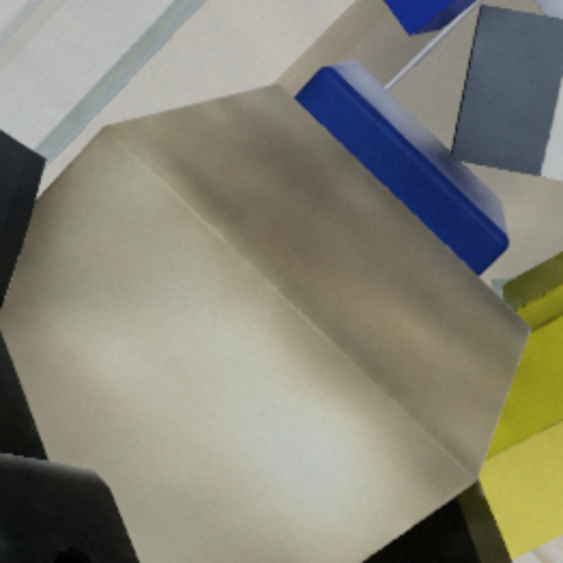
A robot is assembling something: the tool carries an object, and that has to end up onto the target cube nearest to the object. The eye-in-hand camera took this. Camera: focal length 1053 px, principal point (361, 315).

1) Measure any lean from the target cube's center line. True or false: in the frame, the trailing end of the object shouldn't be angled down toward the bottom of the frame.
True

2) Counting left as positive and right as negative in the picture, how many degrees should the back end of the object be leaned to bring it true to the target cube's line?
-9°

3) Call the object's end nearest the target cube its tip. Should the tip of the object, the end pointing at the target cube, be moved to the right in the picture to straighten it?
No

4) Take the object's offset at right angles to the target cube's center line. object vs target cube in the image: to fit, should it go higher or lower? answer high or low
high

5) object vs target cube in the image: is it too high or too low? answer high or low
low

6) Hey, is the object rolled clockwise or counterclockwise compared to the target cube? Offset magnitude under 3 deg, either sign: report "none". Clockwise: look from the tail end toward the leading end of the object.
Clockwise

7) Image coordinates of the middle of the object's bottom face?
(279, 317)

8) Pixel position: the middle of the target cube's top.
(332, 247)

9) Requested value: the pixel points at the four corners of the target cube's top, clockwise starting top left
(324, 62), (513, 244), (339, 416), (157, 249)

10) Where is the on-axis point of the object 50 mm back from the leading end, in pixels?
(133, 462)

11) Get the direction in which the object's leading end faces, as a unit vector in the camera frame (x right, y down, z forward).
[0.25, -0.32, 0.91]

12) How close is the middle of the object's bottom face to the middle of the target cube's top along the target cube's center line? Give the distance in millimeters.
Can't tell exactly when looking along the axis: about 33 to 55 mm. A side view would settle it.

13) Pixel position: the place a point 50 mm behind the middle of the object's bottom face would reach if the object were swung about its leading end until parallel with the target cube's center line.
(198, 435)
